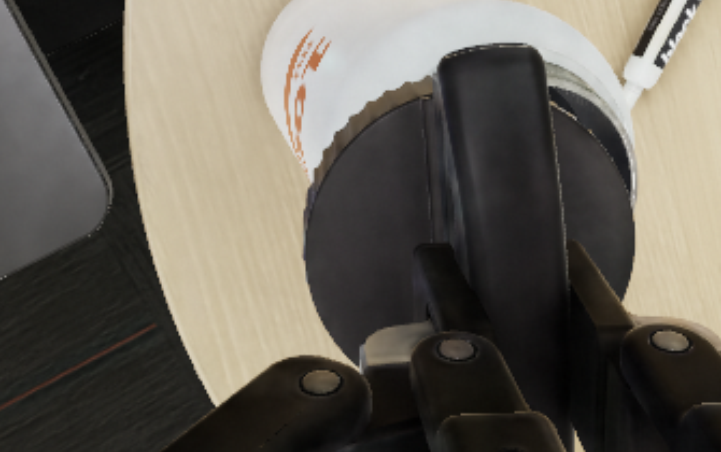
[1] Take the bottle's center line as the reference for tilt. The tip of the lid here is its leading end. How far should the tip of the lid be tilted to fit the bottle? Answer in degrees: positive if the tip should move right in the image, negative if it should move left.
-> -8°
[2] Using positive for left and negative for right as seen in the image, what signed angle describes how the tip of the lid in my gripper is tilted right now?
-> -8°
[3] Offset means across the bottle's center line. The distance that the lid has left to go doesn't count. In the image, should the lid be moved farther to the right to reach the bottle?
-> Yes
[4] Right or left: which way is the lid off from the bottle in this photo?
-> It's off to the left.
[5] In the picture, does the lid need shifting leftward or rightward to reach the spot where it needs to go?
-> It needs shifting rightward.
